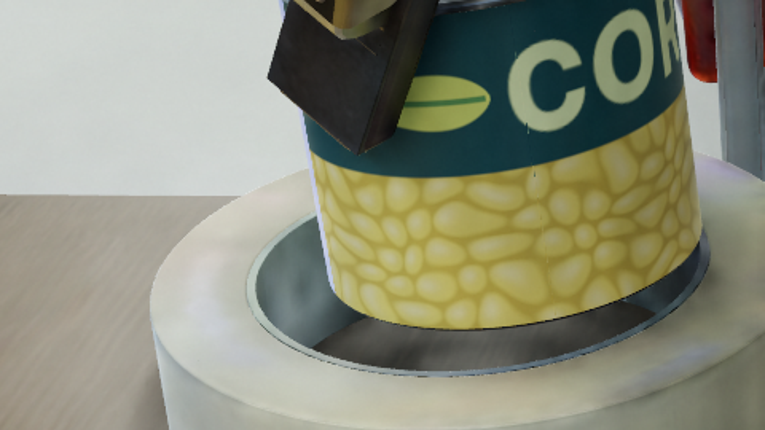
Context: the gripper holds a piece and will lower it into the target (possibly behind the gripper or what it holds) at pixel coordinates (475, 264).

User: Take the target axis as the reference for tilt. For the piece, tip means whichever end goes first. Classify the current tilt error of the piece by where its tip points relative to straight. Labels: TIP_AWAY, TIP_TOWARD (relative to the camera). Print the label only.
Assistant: TIP_TOWARD
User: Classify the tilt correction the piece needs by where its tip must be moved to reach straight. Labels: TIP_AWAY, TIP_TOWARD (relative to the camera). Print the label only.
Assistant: TIP_AWAY
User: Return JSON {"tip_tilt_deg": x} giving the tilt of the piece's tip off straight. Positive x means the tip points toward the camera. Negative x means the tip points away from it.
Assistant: {"tip_tilt_deg": 3}
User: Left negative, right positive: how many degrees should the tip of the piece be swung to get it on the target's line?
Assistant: -3°
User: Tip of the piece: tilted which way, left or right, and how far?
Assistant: 3° to the right
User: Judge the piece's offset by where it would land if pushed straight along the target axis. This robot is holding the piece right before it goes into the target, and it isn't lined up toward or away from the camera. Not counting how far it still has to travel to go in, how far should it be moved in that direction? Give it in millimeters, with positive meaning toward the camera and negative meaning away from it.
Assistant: -4.3 mm
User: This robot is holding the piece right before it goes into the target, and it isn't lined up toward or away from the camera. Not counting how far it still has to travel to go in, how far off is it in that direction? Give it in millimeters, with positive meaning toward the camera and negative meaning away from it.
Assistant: +4.3 mm
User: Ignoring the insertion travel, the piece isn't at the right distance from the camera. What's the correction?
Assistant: Move it farther from the camera.
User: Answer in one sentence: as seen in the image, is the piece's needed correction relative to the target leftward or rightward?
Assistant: Its needed correction is leftward.
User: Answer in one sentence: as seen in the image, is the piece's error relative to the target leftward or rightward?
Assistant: Its error is rightward.
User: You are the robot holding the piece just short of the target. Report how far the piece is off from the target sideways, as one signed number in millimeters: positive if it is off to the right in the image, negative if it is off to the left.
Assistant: +6.7 mm
